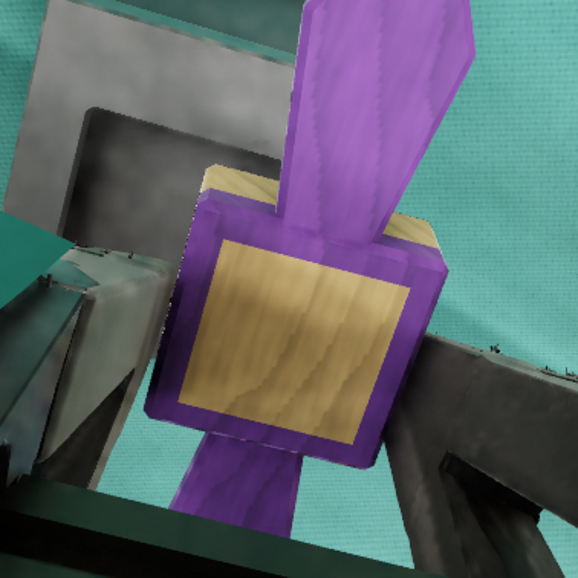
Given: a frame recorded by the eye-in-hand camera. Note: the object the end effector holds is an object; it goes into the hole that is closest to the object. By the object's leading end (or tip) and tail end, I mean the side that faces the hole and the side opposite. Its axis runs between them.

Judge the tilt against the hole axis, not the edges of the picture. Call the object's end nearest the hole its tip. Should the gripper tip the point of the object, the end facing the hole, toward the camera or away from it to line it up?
Away from it
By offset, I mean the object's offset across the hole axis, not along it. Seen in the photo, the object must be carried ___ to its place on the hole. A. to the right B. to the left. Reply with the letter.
B
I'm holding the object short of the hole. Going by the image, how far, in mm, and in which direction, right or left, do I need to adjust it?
20.6 mm, left
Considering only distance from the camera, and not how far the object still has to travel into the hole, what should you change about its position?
Move it farther from the camera
